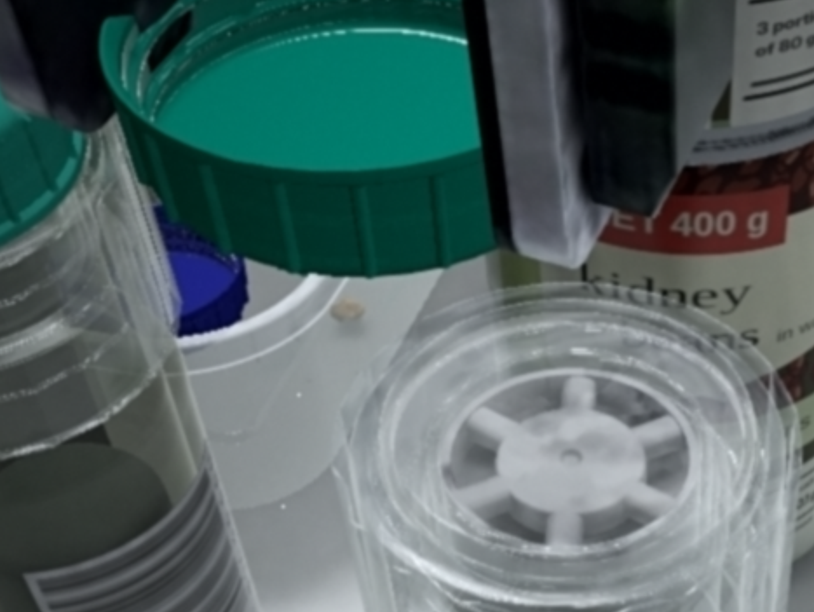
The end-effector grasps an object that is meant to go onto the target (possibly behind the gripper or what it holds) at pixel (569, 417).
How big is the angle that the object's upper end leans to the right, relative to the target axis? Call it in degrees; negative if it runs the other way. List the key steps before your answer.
Lower end at (372,149)
10 mm back along its center line: (357,46)
If it were straight, that would be at (355,47)
The difference has a component of 2.6 px to the right
At about 12.24 px/mm, that's 2.6 / 12.24 = 0.2 mm
Its upper end leans asin(0.2 / 10) = 1° that way, so its lower end points to the left
So: 1
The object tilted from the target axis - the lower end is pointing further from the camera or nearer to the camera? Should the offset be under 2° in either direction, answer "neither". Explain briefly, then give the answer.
If it were straight, the object would be seen about 55° from end-on
It's seen about 56° from end-on
Its upper end leans 56 - 55 = 1° further from the camera, so its lower end points nearer to the camera
So: neither
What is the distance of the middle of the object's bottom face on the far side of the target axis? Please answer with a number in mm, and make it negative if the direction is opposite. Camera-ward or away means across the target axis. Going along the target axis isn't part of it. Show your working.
Lower end at (372,149), target at (569,417)
Gap along the axis ≈ 25.3 mm
Pushed straight on, it lands at (407,364)
Its miss has a component of 66.4 px further from the camera
Scale that way ≈ 6.91 px/mm
Offset = 66.4 / 6.91 = 9.6 mm
So: 9.6
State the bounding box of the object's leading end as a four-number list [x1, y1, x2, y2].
[140, 30, 593, 292]
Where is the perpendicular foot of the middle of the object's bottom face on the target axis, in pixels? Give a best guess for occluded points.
(557,206)
